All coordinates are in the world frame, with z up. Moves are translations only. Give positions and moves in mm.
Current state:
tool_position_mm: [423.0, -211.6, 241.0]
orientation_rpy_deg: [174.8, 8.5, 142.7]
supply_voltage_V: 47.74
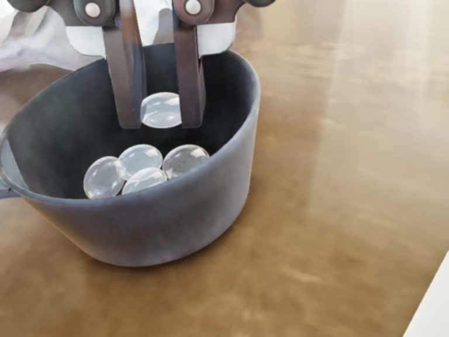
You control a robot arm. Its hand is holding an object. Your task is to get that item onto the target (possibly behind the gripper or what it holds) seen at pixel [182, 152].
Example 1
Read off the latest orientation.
[174.8, 8.5, 142.7]

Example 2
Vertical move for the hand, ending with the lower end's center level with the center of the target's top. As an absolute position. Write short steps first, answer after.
Now at [423.0, -211.6, 241.0]
Move by [0.0, 0.0, -17.3]
x: 423.0 + 0.0 = 423.0
y: -211.6 + 0.0 = -211.6
z: 241.0 - 17.3 = 223.7
So: [423.0, -211.6, 223.7]
